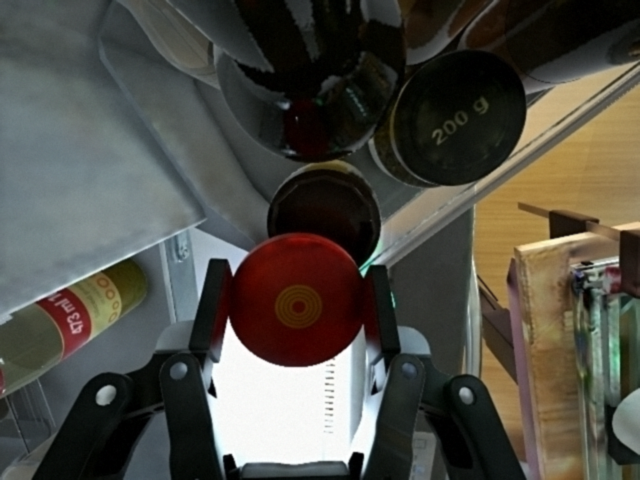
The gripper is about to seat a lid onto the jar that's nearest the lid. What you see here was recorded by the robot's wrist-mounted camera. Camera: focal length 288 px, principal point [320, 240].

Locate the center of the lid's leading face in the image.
[298, 297]

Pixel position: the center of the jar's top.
[321, 230]

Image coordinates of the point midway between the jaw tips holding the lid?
[300, 262]

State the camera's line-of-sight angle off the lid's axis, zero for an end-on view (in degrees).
23

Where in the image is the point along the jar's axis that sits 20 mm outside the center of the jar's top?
[318, 241]

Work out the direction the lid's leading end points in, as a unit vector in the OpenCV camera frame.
[-0.08, -0.21, 0.97]

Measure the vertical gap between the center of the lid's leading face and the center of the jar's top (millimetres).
23.5

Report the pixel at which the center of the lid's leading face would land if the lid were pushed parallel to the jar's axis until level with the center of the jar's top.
[305, 277]

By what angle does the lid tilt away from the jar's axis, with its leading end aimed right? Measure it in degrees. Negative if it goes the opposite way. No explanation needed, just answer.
-8

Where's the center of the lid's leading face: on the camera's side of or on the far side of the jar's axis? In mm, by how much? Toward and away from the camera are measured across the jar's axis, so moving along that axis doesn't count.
28.9 mm to the far side

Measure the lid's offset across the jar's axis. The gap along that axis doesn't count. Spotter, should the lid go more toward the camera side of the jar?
Yes

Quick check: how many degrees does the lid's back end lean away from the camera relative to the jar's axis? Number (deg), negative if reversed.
-7

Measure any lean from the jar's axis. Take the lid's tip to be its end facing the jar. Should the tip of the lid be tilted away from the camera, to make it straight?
No
